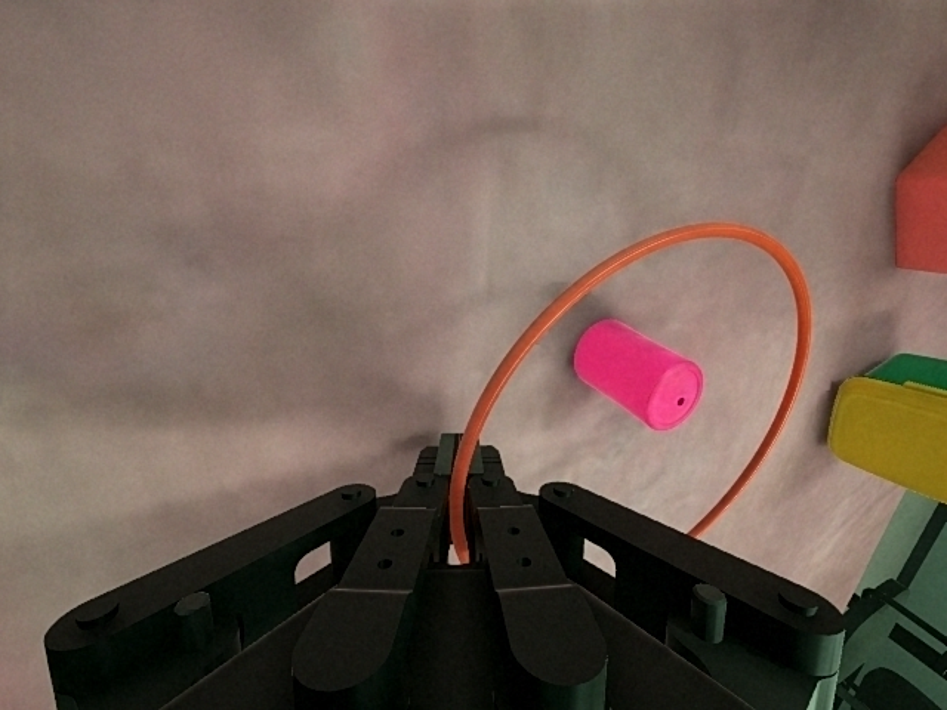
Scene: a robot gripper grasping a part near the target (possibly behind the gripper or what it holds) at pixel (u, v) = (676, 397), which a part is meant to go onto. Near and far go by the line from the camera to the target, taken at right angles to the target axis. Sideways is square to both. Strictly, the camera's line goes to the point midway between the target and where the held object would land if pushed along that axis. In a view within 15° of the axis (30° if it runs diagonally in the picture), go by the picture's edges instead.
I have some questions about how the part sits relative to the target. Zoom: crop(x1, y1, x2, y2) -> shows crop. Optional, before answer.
crop(417, 80, 947, 610)
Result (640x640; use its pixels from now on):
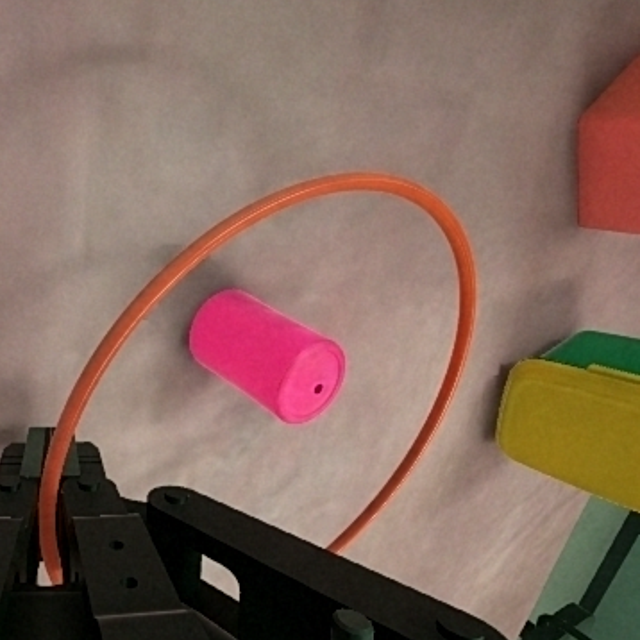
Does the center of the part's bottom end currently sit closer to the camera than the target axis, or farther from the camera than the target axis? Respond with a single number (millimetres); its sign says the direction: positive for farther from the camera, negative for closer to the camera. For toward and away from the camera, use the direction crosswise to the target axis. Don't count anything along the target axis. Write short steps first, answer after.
Leading end at [278, 440], target at [312, 384]
Gap along the axis ≈ 6.1 mm
Pushed straight on, it lands at [262, 429]
Its miss has a component of 15.8 px closer to the camera
Scale that way ≈ 2.11 px/mm
Offset = 15.8 / 2.11 = 7.5 mm
=> -7.5
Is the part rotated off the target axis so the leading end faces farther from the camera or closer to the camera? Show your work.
Leading end at [278, 440]
10 mm back along its center line: [307, 462]
If it were straight, that would be at [307, 460]
The difference has a component of 0.7 px farther from the camera
At about 2.17 px/mm, that's 0.7 / 2.17 = 0.3 mm
Its tail end leans asin(0.3 / 10) = 2° that way, so its leading end points closer to the camera
=> Closer
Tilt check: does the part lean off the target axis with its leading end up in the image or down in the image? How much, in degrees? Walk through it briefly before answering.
Leading end at [278, 440]
10 mm back along its center line: [307, 462]
If it were straight, that would be at [307, 460]
The difference has a component of 1.7 px down in the image
At about 3.79 px/mm, that's 1.7 / 3.79 = 0.4 mm
Its tail end leans asin(0.4 / 10) = 2° that way, so its leading end points up in the image
=> 2° up
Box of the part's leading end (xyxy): [36, 173, 465, 631]
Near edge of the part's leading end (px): [93, 343]
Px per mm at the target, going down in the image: 3.4
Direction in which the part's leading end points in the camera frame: [-0.39, -0.40, 0.83]
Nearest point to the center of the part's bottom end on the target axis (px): [330, 393]
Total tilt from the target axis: 3°
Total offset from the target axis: 20.2 mm
